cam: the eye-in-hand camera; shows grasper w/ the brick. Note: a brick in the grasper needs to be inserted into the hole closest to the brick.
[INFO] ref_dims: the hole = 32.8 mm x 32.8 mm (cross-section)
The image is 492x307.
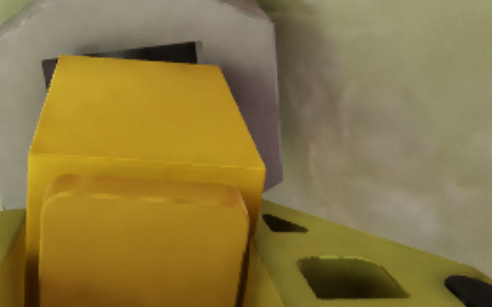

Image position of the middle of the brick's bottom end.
(133, 132)
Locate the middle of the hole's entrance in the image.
(131, 123)
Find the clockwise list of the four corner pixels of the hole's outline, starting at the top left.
(41, 60), (202, 40), (215, 183), (66, 200)
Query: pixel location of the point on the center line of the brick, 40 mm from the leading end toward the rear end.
(138, 268)
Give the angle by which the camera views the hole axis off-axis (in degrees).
26°
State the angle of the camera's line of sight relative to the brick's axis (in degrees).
28°
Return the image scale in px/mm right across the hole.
4.8
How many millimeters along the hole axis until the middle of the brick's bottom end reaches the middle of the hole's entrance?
3.2 mm
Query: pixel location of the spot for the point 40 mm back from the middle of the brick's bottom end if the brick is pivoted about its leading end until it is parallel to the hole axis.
(136, 264)
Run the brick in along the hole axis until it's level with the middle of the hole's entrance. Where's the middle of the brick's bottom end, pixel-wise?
(133, 125)
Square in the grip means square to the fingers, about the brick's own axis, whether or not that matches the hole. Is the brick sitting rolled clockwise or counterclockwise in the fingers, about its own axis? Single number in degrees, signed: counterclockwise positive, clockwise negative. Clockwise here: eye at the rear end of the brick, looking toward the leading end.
-7
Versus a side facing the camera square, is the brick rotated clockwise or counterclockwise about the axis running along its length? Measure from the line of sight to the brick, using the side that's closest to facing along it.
Clockwise
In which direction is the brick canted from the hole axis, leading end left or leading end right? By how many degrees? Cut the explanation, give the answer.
0°
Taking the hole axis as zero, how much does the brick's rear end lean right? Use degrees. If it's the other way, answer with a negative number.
0
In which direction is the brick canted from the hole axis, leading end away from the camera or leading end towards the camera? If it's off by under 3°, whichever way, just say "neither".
neither
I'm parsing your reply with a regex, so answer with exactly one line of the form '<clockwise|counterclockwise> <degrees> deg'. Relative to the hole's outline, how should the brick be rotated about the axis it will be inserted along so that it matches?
counterclockwise 12 deg
